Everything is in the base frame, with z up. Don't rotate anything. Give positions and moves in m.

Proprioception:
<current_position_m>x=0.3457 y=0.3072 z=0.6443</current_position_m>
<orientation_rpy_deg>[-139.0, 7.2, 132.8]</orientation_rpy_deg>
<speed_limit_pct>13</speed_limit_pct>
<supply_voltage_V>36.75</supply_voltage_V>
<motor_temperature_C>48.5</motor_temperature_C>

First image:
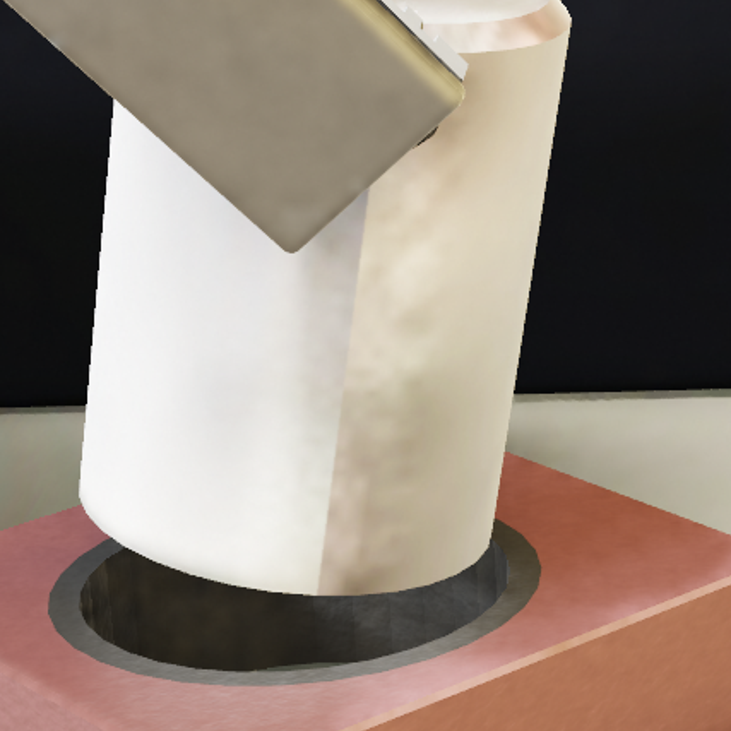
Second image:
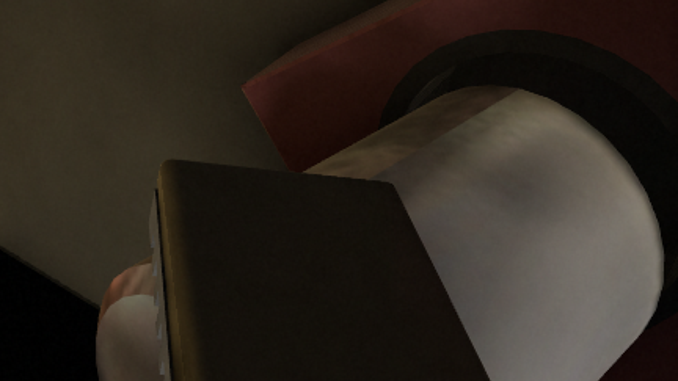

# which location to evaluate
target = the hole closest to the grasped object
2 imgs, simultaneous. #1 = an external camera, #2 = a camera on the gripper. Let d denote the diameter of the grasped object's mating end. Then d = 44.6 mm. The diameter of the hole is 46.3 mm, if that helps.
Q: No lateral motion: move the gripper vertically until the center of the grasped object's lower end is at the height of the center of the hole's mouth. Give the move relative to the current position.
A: x=0.0000 y=0.0000 z=-0.0073
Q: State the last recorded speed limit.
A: 13%
